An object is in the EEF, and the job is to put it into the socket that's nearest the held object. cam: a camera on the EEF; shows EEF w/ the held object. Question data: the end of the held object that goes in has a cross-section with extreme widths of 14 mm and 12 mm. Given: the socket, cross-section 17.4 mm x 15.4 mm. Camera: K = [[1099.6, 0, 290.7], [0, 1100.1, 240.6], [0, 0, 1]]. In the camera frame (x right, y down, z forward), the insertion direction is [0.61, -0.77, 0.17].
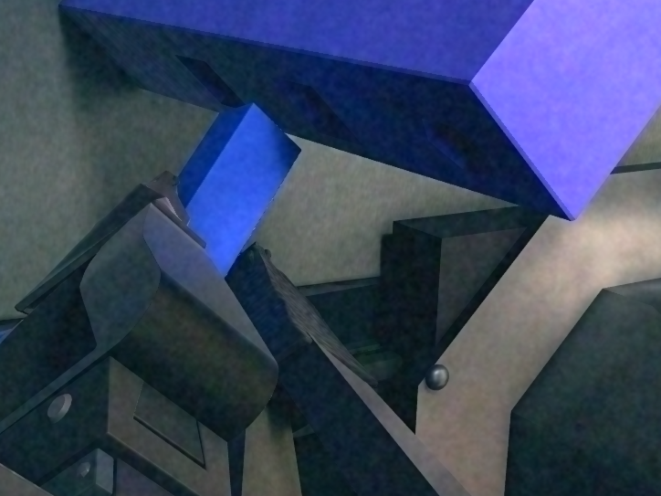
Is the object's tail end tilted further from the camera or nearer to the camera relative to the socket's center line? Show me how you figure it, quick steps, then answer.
If it were straight, the object would be seen about 77° from end-on
It's seen about 61° from end-on
Its tail end leans 77 - 61 = 16° nearer to the camera, so its leading end points further from the camera
Answer: nearer
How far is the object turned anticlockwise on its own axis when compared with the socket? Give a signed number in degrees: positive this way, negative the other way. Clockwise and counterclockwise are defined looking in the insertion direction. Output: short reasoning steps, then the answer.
Across its leading end, its midline runs from (236, 107) to (284, 154)
Matched to the socket, that would run from (239, 106) to (281, 154)
So it's rolled about 9° anticlockwise
Answer: 9
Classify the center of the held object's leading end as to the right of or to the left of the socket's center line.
left
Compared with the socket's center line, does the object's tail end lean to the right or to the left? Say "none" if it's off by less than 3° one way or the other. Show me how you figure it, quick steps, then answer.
Leading end at (260, 130)
20 mm back along its center line: (210, 210)
If it were straight, that would be at (196, 210)
The difference has a component of 11.7 px to the right
At about 5.3 px/mm, that's 11.7 / 5.3 = 2.2 mm
Its tail end leans asin(2.2 / 20) = 6° that way, so its leading end points to the left
Answer: right
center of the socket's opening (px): (315, 110)
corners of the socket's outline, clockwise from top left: (269, 76), (311, 86), (363, 145), (320, 132)
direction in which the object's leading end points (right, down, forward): [0.46, -0.79, 0.42]
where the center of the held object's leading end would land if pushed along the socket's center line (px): (292, 91)
